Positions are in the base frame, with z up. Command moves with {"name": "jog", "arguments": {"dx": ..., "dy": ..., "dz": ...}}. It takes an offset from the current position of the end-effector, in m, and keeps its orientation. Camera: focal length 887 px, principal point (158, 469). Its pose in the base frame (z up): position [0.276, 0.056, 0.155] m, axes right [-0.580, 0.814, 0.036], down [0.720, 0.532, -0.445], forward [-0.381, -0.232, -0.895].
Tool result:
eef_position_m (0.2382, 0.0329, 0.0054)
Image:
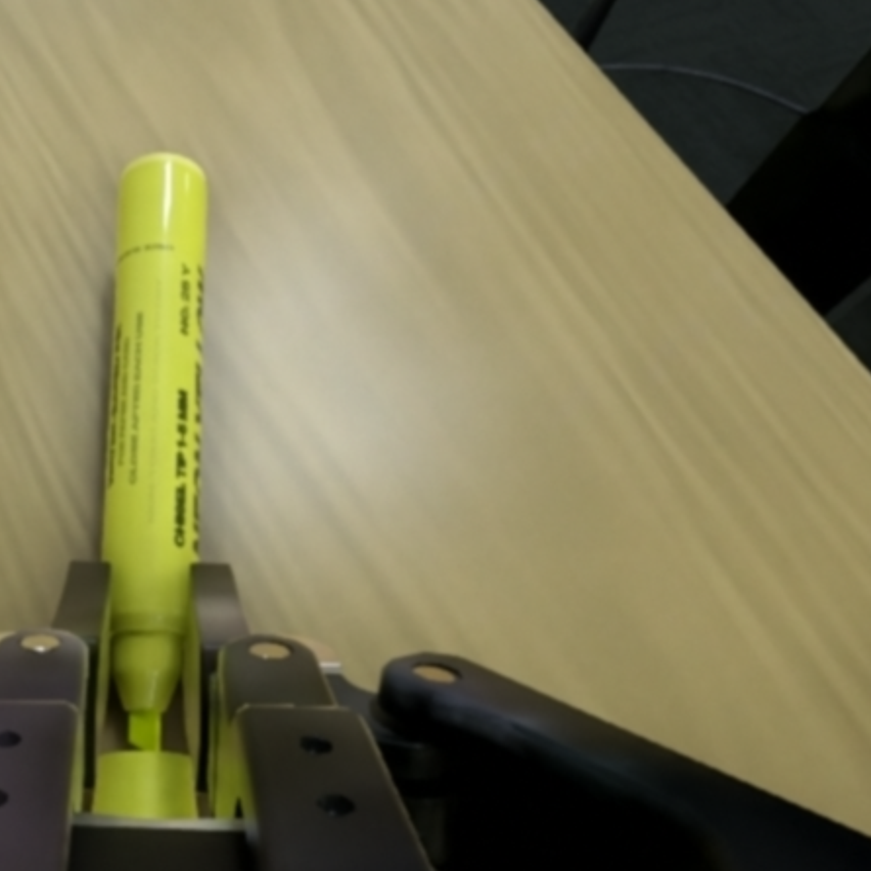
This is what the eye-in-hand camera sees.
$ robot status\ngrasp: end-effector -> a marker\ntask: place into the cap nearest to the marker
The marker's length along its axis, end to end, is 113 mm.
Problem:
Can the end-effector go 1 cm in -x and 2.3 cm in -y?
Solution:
{"name": "jog", "arguments": {"dx": -0.0100, "dy": -0.0230, "dz": 0.0000}}
